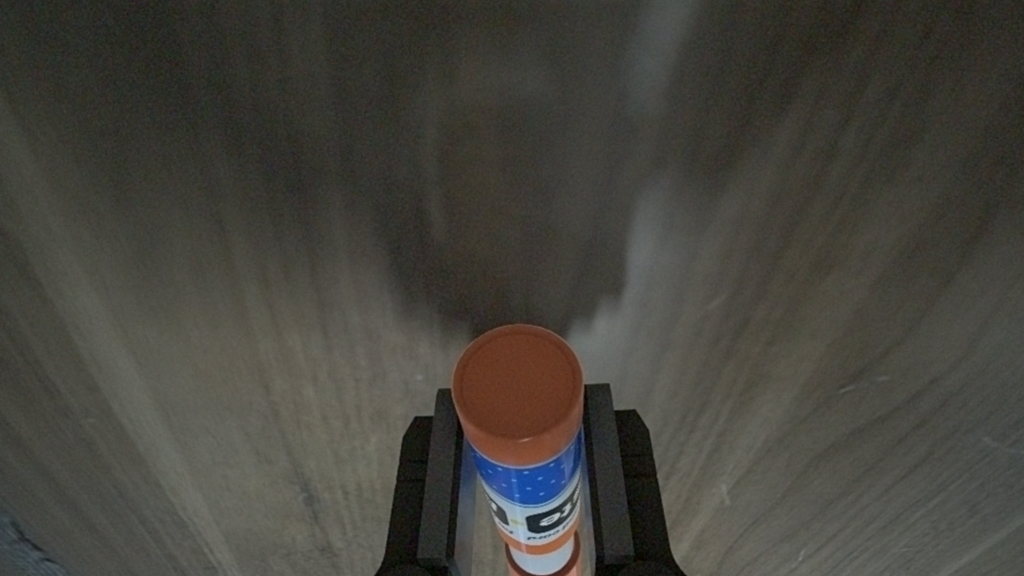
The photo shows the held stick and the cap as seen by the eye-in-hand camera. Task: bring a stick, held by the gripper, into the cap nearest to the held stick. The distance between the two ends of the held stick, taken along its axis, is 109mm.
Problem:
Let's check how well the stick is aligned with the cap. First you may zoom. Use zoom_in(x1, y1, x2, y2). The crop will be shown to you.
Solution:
zoom_in(410, 346, 640, 576)
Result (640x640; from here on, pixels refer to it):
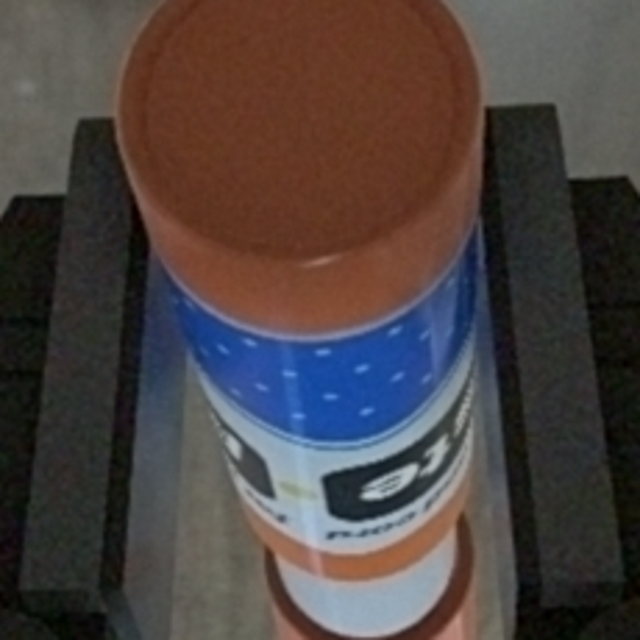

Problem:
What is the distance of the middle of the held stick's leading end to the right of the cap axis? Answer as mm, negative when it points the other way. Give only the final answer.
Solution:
-0.3

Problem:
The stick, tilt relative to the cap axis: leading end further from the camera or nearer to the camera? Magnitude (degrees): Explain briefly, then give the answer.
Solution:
If it were straight, the stick would be seen about 24° from end-on
It's seen about 15° from end-on
Its tail end leans 24 - 15 = 9° nearer to the camera, so its leading end points further from the camera
So: Further, 9 degrees

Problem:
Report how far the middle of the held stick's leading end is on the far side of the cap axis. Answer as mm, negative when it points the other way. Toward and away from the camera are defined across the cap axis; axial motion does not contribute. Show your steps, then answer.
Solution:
Leading end at (365, 541), cap at (368, 551)
Gap along the axis ≈ 6.8 mm
Pushed straight in, it lands at (368, 566)
Its miss has a component of 14.8 px nearer to the camera
Scale that way ≈ 8.38 px/mm
Offset = 14.8 / 8.38 = 1.8 mm
So: -1.8

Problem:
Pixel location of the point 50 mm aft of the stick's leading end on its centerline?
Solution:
(343, 395)

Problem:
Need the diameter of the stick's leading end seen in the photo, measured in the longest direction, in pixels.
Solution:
187 px

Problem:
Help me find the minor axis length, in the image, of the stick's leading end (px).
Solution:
178 px

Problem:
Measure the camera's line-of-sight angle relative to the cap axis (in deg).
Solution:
24 degrees

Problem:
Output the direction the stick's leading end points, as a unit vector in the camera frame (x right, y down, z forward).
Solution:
[0.08, 0.59, 0.80]

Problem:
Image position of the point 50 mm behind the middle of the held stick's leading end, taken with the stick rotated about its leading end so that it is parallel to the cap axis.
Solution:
(338, 308)

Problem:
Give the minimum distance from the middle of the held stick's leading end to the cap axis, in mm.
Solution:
1.8 mm
